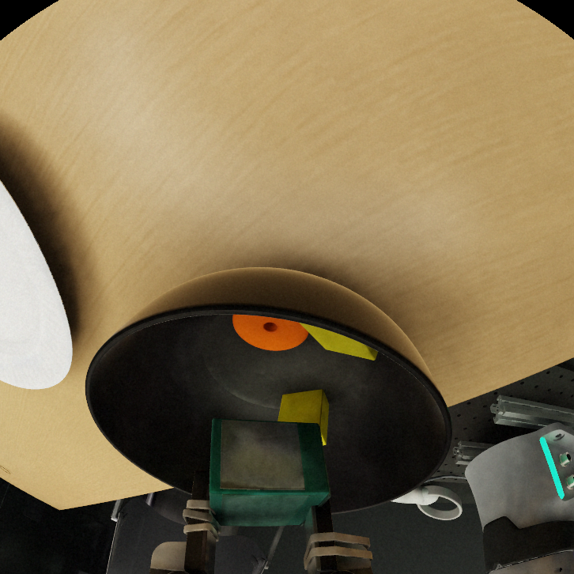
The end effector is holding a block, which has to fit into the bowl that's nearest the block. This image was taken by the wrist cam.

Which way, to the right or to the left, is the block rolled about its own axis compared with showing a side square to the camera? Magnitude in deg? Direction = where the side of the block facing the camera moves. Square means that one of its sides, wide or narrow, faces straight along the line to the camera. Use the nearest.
right, 8.7°
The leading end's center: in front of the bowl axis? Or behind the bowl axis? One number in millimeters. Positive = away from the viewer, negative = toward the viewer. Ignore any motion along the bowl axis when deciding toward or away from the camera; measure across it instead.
-24
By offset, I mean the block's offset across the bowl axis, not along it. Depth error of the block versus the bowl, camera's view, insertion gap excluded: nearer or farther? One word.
nearer
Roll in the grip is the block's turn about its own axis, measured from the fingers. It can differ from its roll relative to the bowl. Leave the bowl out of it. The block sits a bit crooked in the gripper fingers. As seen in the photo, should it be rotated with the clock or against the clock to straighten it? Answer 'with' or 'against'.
against
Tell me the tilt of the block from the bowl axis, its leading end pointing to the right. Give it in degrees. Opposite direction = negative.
-10.4
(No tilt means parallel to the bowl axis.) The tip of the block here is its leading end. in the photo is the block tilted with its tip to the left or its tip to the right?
left
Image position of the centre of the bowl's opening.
(260,460)
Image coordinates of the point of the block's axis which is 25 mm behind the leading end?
(262,507)
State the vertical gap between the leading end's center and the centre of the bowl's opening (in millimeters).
6 mm
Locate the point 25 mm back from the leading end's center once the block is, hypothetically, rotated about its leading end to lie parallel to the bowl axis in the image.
(249,506)
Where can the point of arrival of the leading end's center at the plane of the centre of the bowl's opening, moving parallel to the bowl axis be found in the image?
(262,434)
